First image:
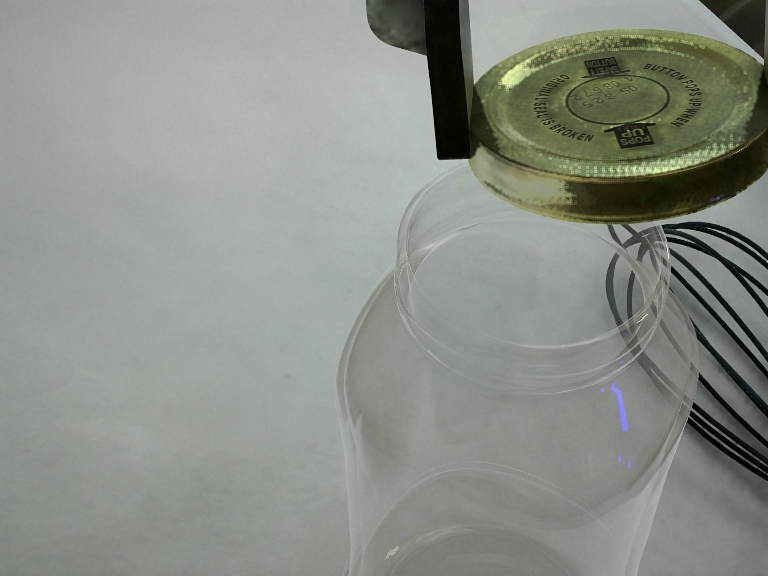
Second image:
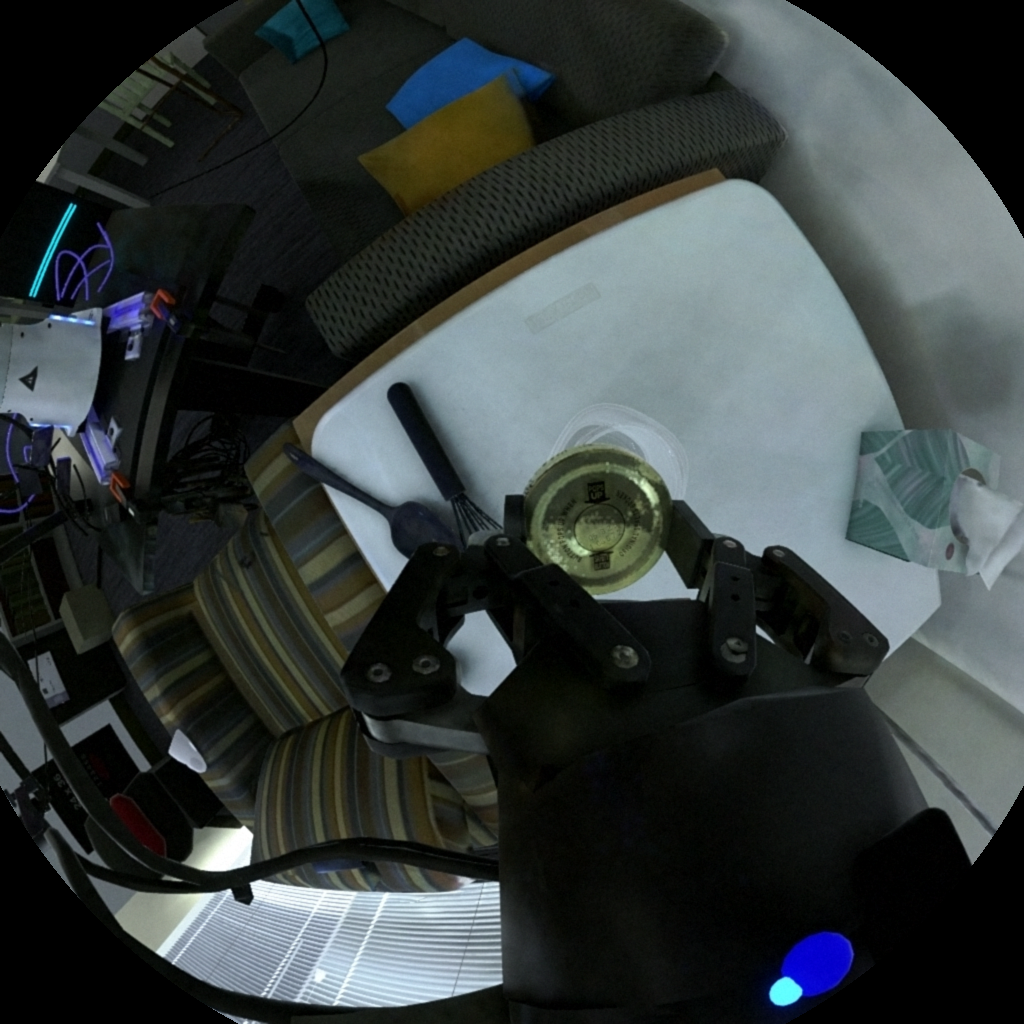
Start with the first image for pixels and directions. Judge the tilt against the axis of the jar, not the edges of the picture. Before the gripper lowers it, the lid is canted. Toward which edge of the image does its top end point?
Left

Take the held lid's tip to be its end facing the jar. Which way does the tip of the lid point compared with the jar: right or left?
Right

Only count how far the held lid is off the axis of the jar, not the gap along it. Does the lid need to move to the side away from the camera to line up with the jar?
No

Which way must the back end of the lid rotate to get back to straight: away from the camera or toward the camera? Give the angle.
Toward the camera, 12°

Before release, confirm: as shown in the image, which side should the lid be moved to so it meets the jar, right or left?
Left

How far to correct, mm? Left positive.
15 mm
